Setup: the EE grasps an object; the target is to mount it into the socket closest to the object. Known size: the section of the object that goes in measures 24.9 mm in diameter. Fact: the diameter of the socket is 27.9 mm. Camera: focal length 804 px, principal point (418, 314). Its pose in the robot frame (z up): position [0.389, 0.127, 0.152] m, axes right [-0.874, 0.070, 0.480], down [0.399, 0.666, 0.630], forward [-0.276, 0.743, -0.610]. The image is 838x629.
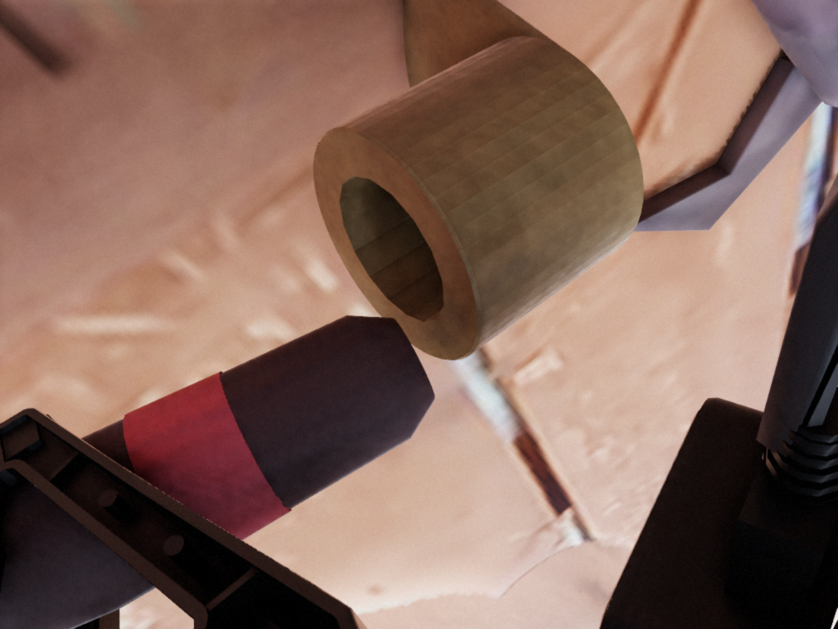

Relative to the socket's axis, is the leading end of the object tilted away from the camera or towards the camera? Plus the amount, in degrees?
16.0° towards

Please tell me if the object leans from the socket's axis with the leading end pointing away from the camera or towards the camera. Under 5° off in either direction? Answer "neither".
Towards

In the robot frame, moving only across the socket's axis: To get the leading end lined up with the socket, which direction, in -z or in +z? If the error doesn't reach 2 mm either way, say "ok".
-z

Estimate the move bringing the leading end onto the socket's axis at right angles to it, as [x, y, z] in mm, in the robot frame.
[2.2, -13.8, -11.5]

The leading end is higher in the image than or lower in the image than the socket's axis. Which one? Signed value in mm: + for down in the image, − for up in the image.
17.7

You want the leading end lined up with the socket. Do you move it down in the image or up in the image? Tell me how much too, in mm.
17.7 mm up

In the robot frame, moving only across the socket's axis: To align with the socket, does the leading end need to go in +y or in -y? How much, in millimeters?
13.8 mm -y

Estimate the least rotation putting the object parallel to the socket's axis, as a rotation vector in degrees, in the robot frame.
[2, -15, -9]

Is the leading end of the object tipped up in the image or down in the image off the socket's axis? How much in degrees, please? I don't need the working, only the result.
6.2° down
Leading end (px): (413, 358)
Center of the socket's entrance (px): (389, 251)
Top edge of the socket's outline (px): (343, 181)
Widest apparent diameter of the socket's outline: 165 px
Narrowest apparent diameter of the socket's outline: 67 px
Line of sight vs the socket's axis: 65.8°
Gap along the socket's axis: 5.7 mm
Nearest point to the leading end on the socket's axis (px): (363, 267)
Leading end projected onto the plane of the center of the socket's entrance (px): (438, 341)
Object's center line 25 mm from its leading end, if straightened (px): (295, 440)
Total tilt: 17.1°
